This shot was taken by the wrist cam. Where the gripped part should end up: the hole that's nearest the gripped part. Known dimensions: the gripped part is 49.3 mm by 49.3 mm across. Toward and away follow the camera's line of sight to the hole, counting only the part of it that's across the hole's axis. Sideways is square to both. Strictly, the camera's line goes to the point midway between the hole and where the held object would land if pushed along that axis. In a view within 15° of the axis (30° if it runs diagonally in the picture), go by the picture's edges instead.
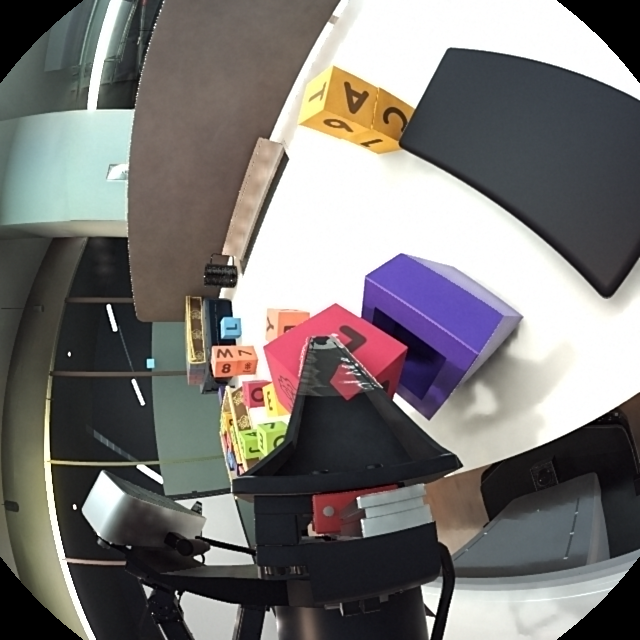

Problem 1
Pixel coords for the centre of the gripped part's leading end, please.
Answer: (365, 354)
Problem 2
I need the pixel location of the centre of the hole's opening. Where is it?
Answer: (400, 357)
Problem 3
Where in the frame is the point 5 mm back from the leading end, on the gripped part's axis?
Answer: (360, 359)
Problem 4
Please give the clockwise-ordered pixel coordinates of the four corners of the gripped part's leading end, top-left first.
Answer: (335, 301), (408, 347), (392, 402), (335, 359)
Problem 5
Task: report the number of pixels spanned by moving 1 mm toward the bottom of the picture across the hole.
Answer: 1.6
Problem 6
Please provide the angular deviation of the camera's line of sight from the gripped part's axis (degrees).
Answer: 57°
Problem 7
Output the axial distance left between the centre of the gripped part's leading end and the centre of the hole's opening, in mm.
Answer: 17.2 mm
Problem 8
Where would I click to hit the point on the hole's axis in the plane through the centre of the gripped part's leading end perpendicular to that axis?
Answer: (382, 374)
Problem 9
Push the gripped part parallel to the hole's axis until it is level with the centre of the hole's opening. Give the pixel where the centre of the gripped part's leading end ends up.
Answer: (384, 338)
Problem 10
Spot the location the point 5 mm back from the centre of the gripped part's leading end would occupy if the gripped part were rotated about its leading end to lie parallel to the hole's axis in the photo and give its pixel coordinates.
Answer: (359, 359)
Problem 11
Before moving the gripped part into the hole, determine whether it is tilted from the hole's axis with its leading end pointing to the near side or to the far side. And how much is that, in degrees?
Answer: far side, 5°
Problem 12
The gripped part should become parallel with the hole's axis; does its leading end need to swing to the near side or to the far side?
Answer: near side
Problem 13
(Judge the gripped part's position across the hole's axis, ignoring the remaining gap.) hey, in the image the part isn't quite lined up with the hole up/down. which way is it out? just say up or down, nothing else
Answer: up
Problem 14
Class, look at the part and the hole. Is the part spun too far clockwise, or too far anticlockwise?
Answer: anticlockwise
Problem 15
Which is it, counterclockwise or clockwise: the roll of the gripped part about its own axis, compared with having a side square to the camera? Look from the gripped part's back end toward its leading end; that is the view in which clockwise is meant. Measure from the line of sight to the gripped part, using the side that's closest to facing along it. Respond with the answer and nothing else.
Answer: counterclockwise
